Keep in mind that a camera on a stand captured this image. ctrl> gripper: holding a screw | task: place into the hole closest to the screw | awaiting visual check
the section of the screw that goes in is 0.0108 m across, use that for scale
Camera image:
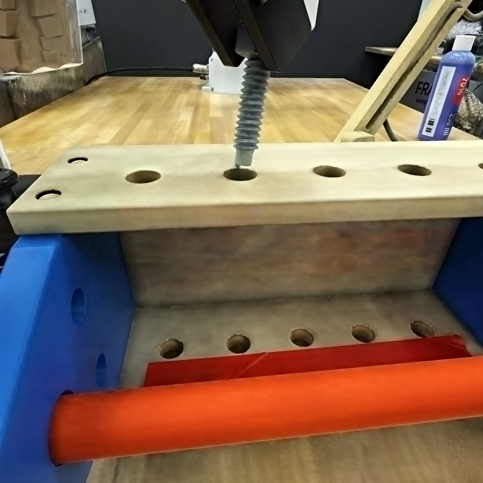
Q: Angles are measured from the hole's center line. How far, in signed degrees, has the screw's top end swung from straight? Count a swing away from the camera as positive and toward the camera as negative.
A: +12°
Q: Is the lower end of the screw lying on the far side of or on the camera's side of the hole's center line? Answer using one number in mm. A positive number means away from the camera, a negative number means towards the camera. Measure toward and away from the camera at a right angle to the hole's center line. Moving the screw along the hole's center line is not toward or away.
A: 1.4
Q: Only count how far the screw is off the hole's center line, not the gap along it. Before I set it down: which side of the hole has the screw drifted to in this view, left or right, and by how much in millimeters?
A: Right, 1.1 millimeters
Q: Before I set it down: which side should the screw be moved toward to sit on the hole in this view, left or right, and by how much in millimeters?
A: Left, 1.1 millimeters
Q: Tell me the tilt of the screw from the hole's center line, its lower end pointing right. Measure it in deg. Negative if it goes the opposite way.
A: -8
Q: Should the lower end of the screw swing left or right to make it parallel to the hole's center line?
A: right
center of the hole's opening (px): (239, 174)
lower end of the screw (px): (242, 164)
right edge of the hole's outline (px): (256, 174)
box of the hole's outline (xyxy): [223, 168, 256, 180]
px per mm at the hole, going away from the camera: 0.9
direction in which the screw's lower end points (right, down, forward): [-0.16, 0.92, 0.37]
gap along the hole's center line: 3.7 mm
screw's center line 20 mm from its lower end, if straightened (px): (243, 115)
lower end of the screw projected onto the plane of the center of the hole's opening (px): (242, 172)
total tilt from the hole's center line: 14°
